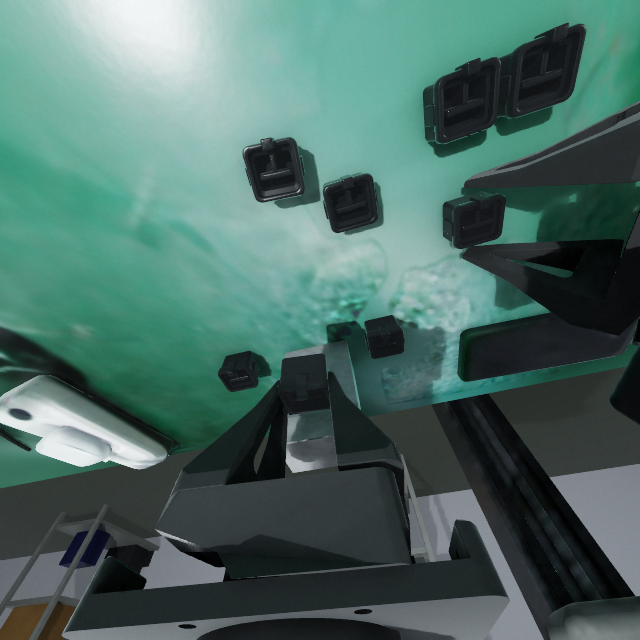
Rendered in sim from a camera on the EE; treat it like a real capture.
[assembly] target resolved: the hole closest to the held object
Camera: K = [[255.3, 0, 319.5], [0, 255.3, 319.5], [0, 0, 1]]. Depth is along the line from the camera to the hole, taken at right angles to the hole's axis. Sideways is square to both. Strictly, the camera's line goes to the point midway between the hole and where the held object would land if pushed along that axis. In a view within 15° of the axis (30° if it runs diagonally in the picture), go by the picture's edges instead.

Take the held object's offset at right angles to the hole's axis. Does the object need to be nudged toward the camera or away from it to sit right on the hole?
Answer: Away from it

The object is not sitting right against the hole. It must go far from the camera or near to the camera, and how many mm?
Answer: Far from the camera, by 21.0 mm.

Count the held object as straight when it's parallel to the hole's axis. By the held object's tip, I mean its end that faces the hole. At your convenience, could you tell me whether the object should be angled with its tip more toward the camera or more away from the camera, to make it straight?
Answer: Toward

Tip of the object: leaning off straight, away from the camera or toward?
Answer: Away

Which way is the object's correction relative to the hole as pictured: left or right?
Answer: Left

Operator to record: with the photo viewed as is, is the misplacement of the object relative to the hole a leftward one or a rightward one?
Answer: Rightward

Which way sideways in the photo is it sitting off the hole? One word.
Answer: right
